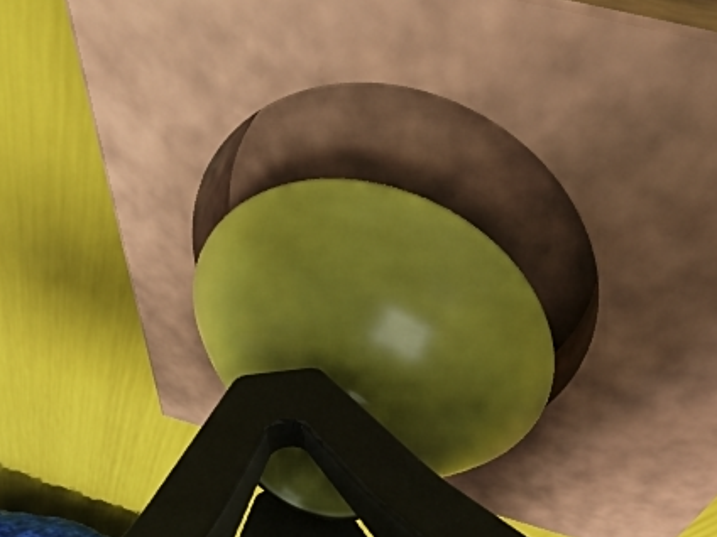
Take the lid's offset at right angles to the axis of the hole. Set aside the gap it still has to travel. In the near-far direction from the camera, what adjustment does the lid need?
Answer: Move it nearer the camera.
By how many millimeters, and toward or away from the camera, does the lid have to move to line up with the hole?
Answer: 12.5 mm toward the camera.
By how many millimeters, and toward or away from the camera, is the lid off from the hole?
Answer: 12.5 mm away from the camera.
